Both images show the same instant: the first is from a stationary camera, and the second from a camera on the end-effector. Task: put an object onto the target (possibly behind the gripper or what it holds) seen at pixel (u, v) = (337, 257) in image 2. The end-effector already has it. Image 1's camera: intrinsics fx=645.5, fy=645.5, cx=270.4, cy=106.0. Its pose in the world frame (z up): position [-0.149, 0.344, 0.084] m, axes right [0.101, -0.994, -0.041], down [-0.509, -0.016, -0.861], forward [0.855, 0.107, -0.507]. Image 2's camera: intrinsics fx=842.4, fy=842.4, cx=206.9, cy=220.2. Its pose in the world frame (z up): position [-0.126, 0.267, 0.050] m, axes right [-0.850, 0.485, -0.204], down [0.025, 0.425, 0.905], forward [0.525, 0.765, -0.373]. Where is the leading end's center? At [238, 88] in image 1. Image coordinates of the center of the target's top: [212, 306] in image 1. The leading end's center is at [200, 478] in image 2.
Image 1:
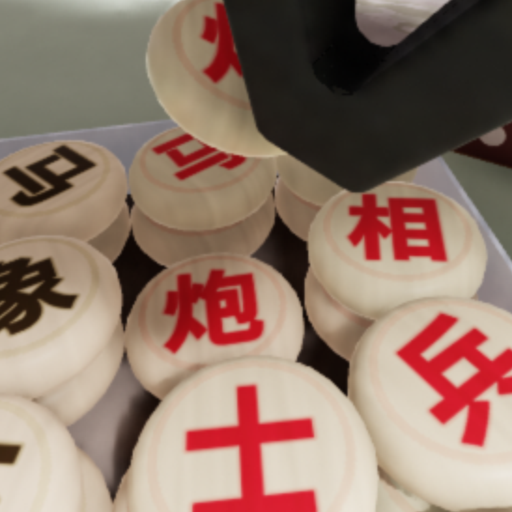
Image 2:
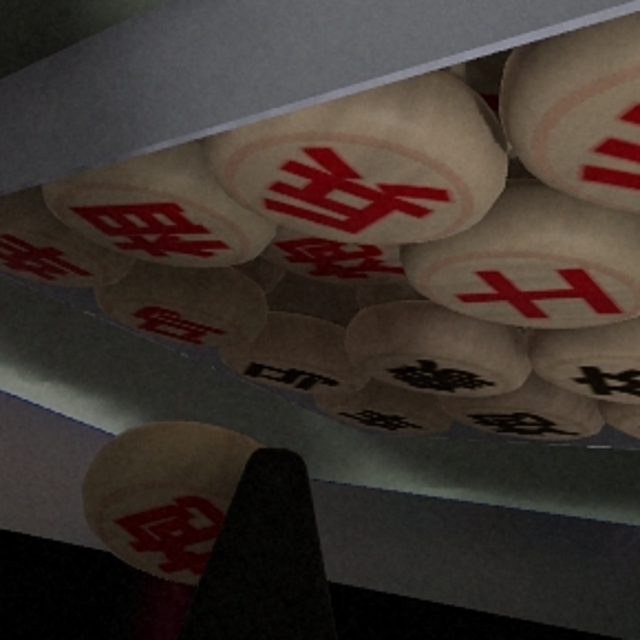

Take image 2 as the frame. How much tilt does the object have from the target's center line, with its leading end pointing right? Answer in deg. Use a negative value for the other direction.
-2

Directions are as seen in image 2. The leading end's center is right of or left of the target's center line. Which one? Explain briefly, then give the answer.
Leading end at [200, 478], target at [337, 257]
Gap along the axis ≈ 30.8 mm
Pushed straight on, it lands at [247, 245]
Its miss has a component of 90.6 px left
Scale that way ≈ 7.54 px/mm
Offset = 90.6 / 7.54 = 12.0 mm
=> Left

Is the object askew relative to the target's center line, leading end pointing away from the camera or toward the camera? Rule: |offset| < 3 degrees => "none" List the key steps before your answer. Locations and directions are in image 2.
If it were straight, the object would be seen about 85° from end-on
It's seen about 58° from end-on
Its rear end leans 85 - 58 = 27° toward the camera, so its leading end points away from the camera
=> Away

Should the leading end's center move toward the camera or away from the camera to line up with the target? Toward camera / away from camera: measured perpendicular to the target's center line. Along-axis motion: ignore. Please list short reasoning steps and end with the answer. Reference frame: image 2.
Image 2: leading end at [200, 478], target at [337, 257]
Image 1: leading end at [238, 88], target at [212, 306]
Let g be the gap along the axis, d the offset away from image 2's camera, and s the offset to the right in image 2
s ≈ -12.0 mm
In image 2 it looks 29.0 mm out along the axis: 0.93 g + 0.36 d + 0.02 s = 29.0
In image 1 it looks 7.1 mm across the axis (right is positive): -0.72 d - 0.69 s = 7.1
Solving: g = 30.8 mm, d = 1.6 mm
=> Toward
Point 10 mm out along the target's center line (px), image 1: [206, 256]
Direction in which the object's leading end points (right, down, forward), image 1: [-0.33, 0.64, 0.70]
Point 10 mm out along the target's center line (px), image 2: [325, 330]
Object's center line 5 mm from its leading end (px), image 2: [192, 515]
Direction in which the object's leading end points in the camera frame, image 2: [0.17, -0.63, 0.76]
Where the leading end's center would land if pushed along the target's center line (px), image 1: [250, 254]

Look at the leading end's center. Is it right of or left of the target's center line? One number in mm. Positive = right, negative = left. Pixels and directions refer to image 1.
6.6
